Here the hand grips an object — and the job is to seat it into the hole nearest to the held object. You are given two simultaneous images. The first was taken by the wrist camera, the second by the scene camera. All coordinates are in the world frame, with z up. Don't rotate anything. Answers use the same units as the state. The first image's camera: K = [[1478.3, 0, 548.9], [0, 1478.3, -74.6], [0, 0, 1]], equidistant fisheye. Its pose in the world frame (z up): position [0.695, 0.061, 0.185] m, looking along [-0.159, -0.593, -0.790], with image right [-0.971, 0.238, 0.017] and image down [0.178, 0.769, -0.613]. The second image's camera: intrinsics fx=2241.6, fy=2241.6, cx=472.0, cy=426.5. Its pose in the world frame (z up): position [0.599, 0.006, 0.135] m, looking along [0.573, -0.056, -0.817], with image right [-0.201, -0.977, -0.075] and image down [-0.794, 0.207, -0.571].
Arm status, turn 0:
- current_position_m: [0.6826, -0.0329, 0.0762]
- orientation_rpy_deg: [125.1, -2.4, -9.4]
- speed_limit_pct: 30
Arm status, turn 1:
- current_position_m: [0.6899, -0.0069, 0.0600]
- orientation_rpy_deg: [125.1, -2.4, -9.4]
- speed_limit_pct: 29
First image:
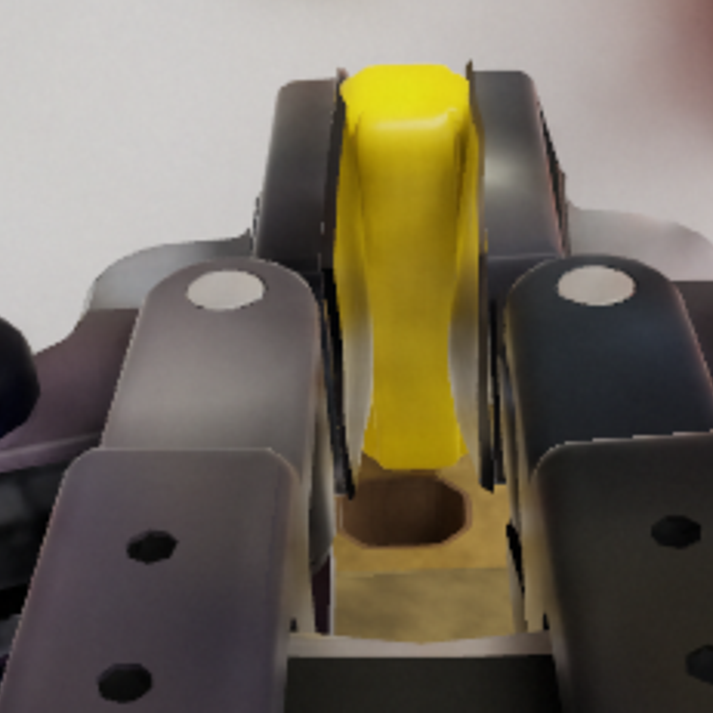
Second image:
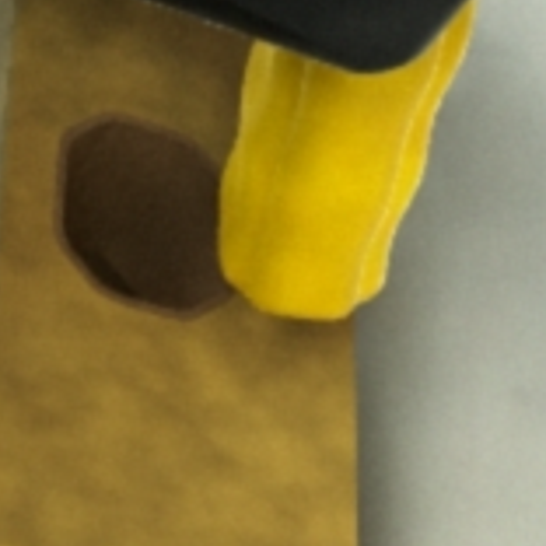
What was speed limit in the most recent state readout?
29%
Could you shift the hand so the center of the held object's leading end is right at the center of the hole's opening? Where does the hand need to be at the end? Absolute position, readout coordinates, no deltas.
[0.6933, 0.0018, 0.0628]
